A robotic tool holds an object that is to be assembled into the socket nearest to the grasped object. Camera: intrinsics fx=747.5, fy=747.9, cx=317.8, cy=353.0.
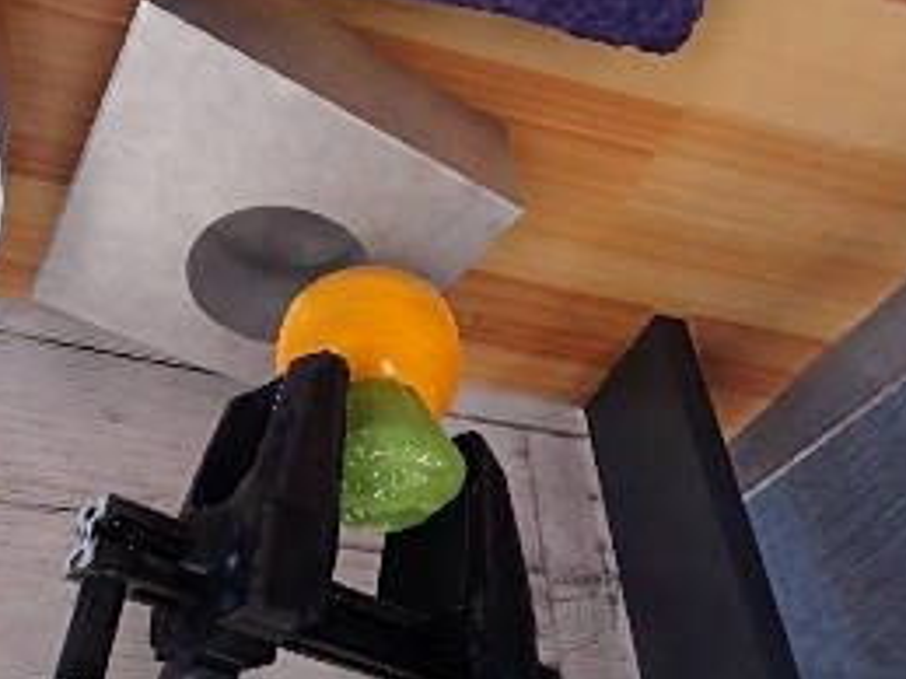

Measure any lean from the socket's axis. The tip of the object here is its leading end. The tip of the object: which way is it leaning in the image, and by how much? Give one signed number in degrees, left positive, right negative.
4°

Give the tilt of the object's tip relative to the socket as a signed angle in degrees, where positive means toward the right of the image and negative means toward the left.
-4°

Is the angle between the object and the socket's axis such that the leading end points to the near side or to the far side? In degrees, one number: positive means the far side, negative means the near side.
5

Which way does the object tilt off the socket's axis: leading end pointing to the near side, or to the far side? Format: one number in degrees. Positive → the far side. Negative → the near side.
5

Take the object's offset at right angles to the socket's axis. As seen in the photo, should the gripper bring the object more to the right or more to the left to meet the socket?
It should bring it more to the left.

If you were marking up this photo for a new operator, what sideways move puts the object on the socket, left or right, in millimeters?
Left, 20.4 mm

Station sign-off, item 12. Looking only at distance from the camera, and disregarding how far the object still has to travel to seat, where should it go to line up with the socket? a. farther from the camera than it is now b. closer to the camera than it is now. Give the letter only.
b

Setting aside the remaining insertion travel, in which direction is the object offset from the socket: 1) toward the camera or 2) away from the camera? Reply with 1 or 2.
2

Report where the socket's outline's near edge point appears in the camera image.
(280, 203)

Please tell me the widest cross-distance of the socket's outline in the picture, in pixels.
189

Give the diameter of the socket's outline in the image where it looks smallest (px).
137

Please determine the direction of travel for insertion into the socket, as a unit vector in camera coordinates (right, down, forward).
[0.06, -0.74, 0.67]

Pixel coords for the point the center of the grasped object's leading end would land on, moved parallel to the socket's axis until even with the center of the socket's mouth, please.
(365, 297)

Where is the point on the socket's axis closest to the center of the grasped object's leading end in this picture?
(275, 309)

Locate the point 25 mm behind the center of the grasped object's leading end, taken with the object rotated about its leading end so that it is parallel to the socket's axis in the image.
(362, 413)

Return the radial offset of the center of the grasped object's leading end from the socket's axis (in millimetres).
20.6
